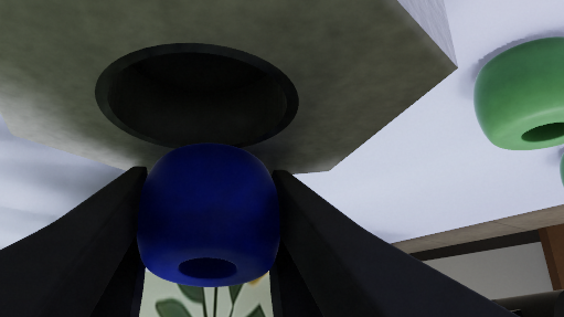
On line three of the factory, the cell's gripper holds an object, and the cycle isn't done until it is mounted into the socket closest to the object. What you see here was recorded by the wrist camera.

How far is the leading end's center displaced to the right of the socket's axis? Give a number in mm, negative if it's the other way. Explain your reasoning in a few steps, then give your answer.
Leading end at (210, 174), socket at (197, 109)
Gap along the axis ≈ 3.5 mm
Pushed straight in, it lands at (210, 158)
Its miss has a component of 15.2 px to the right
Scale that way ≈ 5.18 px/mm
Offset = 15.2 / 5.18 = 2.9 mm
Answer: 2.9

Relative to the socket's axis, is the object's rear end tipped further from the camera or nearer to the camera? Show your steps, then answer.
If it were straight, the object would be seen about 68° from end-on
It's seen about 57° from end-on
Its rear end leans 68 - 57 = 11° nearer to the camera, so its leading end points further from the camera
Answer: Nearer

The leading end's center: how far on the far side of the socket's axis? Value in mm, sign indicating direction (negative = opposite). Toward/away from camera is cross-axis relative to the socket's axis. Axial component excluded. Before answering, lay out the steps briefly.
Leading end at (210, 174), socket at (197, 109)
Gap along the axis ≈ 3.5 mm
Pushed straight in, it lands at (210, 158)
Its miss has a component of 48.5 px further from the camera
Scale that way ≈ 2.35 px/mm
Offset = 48.5 / 2.35 = 20.6 mm
Answer: 20.6

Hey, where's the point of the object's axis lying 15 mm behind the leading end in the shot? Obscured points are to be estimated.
(208, 238)

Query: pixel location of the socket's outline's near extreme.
(197, 52)

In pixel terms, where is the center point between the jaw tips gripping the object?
(209, 192)

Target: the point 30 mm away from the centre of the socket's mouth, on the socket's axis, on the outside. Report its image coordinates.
(187, 290)

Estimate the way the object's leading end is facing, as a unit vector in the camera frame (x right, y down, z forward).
[0.01, -0.84, 0.54]

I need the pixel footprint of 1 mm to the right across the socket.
5.9
